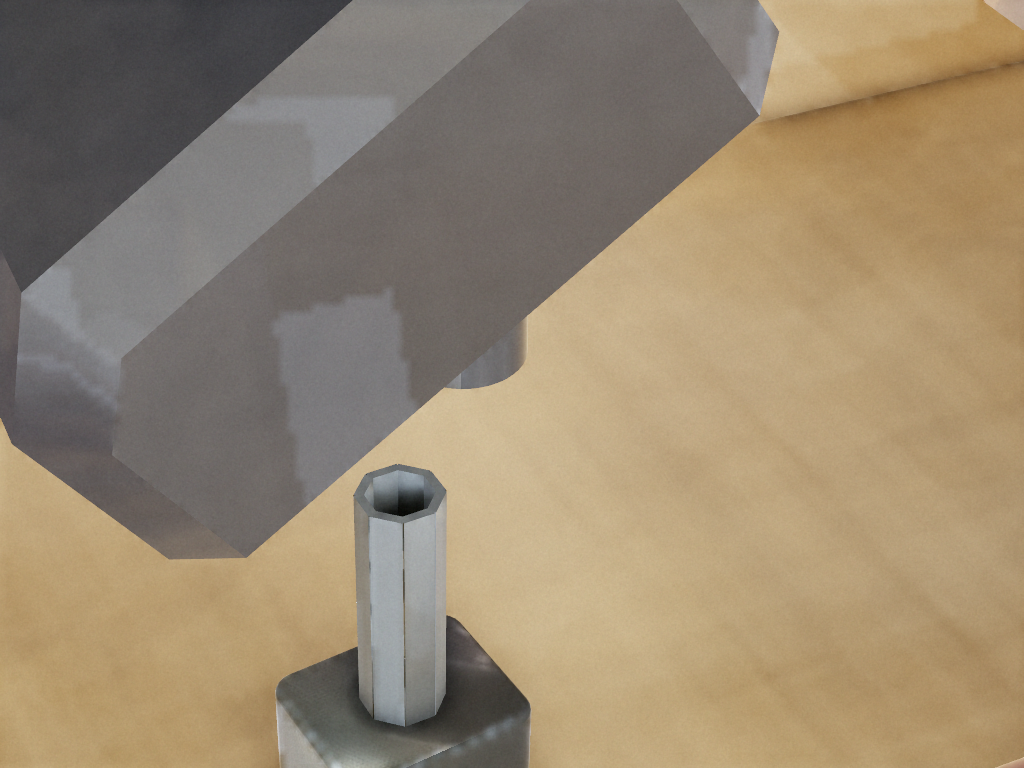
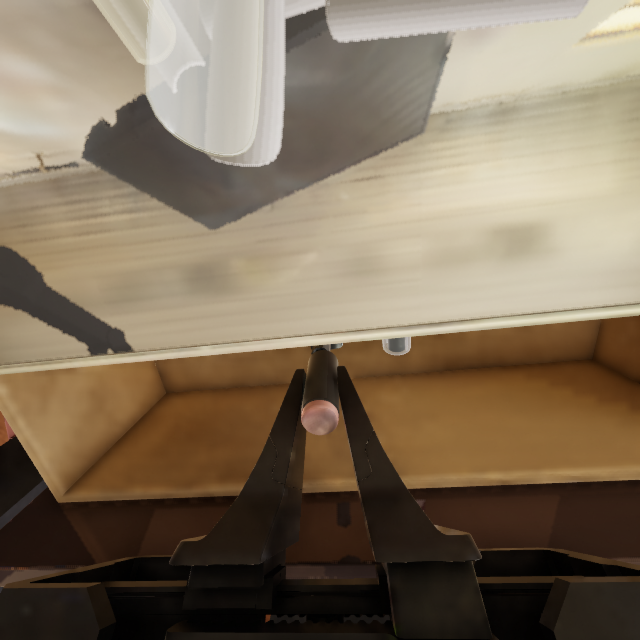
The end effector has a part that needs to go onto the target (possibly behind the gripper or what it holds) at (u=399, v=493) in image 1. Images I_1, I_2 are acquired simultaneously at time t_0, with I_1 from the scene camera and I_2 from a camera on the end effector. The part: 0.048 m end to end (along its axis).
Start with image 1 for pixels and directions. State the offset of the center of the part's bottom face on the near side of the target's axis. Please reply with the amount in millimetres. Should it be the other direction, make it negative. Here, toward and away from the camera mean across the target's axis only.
0.5

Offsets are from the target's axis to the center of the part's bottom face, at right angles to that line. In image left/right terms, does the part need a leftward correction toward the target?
Yes

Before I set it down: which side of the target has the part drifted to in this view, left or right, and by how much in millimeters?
Right, 8.6 millimeters

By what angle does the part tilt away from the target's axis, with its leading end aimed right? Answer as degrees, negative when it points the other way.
1
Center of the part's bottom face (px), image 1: [463, 349]
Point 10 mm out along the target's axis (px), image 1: [399, 436]
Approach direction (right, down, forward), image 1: [-0.02, 0.80, 0.60]
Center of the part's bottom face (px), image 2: [323, 363]
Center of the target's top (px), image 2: [320, 355]
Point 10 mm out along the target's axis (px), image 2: [319, 362]
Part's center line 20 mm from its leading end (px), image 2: [322, 383]
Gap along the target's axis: 25.1 mm
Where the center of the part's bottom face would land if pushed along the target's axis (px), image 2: [324, 344]
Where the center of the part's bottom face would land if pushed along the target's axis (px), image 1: [461, 494]
